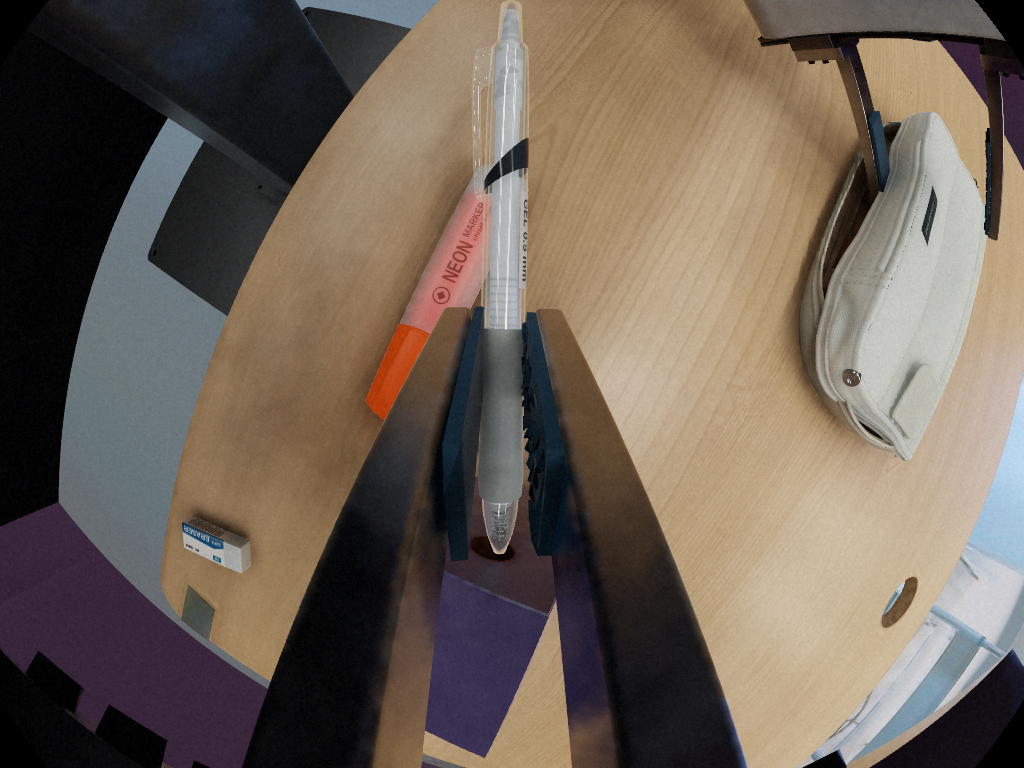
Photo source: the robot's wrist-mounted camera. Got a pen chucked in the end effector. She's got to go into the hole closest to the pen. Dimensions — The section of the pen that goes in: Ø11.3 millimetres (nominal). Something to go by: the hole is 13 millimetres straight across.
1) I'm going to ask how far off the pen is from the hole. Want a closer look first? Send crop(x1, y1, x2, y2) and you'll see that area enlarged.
crop(360, 390, 570, 600)
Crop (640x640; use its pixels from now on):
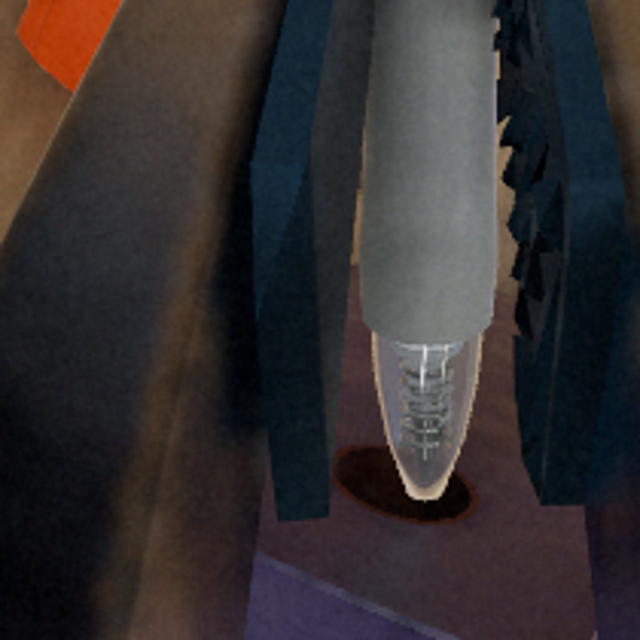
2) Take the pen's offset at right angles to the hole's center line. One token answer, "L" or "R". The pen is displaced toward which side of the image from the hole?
R
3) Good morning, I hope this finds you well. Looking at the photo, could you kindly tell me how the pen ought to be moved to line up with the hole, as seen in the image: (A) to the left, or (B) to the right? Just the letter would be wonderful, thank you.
A
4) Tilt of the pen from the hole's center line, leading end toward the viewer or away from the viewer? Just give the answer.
away
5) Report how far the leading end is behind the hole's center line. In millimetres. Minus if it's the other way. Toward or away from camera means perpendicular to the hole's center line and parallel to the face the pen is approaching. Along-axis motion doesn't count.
-3.7
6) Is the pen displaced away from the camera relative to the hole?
No
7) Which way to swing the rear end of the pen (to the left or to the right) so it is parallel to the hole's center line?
right
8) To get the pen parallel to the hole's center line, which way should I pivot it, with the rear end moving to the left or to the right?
right
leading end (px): (425, 490)
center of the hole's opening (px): (403, 482)
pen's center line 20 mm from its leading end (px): (426, 291)
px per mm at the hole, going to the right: 10.9
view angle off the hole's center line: 63 deg
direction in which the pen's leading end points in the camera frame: [-0.02, 0.98, 0.20]
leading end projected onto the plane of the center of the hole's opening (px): (420, 506)
